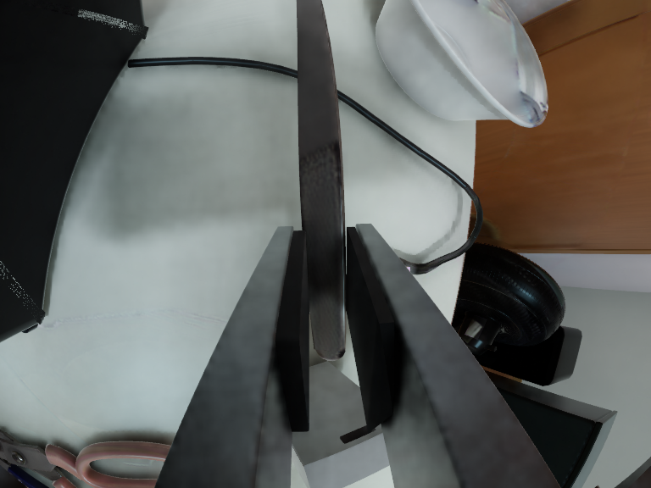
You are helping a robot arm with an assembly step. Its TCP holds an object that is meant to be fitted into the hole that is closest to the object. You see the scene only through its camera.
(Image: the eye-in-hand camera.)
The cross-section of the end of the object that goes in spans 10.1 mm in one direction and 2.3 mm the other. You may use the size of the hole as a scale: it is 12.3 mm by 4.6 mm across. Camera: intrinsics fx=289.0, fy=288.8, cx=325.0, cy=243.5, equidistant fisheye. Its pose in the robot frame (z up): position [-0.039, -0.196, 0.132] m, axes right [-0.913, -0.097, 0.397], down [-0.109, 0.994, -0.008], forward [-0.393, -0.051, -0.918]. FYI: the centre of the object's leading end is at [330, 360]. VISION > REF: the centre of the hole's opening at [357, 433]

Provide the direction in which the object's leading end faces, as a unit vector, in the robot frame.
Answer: [-0.24, 0.95, -0.17]
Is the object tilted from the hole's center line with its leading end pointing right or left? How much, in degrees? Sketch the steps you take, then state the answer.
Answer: Leading end at [330, 360]
50 mm back along its center line: [319, 192]
If it were straight, that would be at [305, 195]
The difference has a component of 14.4 px right
At about 3.72 px/mm, that's 14.4 / 3.72 = 3.9 mm
Its tail end leans asin(3.9 / 50) = 4° that way, so its leading end points left
Answer: Left, 4°
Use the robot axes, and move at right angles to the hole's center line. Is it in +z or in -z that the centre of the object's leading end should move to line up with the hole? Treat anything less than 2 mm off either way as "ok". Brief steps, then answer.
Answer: Move right ≈ 4.9 mm, along [-0.89, -0.24, 0.38]
Move away from the camera ≈ -3.0 mm, along [-0.37, -0.10, -0.92]
z: 4.9 × 0.38 + -3.0 × -0.92 = 4.6 mm
Answer: +z
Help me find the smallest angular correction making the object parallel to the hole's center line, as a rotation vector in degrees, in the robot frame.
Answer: [9, 3, 1]
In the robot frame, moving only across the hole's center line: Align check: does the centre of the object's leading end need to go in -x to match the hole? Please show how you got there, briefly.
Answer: Move right ≈ 4.9 mm, along [-0.89, -0.24, 0.38]
Move away from the camera ≈ -3.0 mm, along [-0.37, -0.10, -0.92]
x: 4.9 × -0.89 + -3.0 × -0.37 = -3.3 mm
Answer: Yes
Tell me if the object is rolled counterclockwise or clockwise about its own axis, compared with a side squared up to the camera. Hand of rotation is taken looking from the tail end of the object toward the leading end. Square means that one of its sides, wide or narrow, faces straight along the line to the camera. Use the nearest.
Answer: Clockwise
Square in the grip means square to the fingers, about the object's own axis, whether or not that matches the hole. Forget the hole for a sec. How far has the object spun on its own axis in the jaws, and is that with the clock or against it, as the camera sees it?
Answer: 14 degrees with the clock
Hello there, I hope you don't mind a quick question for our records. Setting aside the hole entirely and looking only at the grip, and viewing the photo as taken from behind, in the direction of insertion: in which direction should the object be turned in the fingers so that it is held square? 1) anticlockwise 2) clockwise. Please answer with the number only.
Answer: 1
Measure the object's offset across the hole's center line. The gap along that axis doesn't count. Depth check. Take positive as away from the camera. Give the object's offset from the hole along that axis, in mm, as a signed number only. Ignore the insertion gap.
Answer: +3.0
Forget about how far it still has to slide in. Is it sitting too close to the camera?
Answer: No
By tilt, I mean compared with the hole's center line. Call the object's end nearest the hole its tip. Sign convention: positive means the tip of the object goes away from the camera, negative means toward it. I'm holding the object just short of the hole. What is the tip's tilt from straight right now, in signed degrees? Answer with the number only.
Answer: 9
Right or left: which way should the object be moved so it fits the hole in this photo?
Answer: right
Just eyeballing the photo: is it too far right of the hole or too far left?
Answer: It's too far left.
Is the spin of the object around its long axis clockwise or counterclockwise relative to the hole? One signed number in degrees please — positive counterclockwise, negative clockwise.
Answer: -37
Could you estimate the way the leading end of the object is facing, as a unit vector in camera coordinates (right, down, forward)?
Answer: [0.06, 0.98, 0.20]
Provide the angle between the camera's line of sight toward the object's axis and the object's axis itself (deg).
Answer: 55°
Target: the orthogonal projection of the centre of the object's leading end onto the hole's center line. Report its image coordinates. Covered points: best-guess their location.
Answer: [347, 362]
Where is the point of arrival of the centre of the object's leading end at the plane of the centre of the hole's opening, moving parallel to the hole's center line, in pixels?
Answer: [342, 430]
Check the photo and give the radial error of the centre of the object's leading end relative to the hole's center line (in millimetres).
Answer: 5.8 mm
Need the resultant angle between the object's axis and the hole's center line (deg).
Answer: 10°
